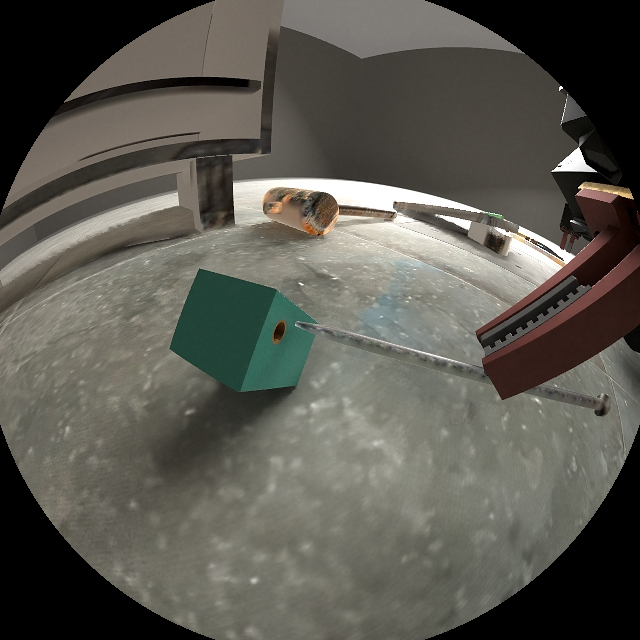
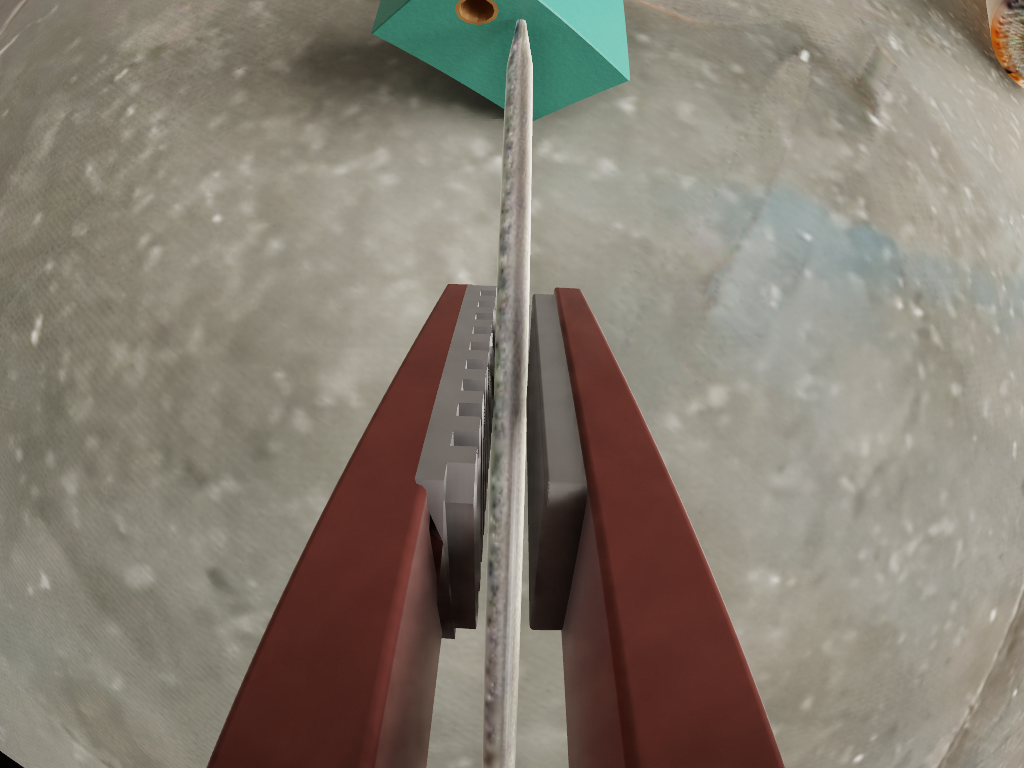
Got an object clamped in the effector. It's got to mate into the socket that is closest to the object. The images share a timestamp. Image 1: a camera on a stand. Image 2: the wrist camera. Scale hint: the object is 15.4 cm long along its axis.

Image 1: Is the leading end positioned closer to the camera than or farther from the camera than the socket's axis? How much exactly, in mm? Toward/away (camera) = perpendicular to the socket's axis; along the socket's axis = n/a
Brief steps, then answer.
Image 1: leading end at (296, 323), socket at (279, 332)
Image 2: leading end at (521, 22), socket at (476, 10)
Let g be the gap along the axis, d the offset away from image 1's camera, and s the offset downward in image 1
s ≈ -5.0 mm
In image 1 it looks 5.0 mm out along the axis: 0.9 g + 0.44 d + 0.02 s = 5.0
In image 2 it looks 9.7 mm across the axis (right is positive): 0.82 d - 0.57 s = 9.7
Solving: g = 1.6 mm, d = 8.4 mm
Final answer: Farther, 8.4 mm
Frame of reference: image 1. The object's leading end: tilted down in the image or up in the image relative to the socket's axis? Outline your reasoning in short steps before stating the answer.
Leading end at (296, 323)
50 mm back along its center line: (427, 360)
If it were straight, that would be at (425, 365)
The difference has a component of 5.8 px up in the image
At about 2.9 px/mm, that's 5.8 / 2.9 = 2.0 mm
Its rear end leans asin(2.0 / 50) = 2° that way, so its leading end points down in the image
Final answer: Down
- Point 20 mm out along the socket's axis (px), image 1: (331, 350)
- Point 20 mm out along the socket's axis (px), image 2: (467, 76)
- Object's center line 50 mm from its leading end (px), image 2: (515, 222)
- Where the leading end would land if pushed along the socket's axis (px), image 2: (521, 17)
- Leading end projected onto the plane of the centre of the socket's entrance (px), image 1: (292, 322)
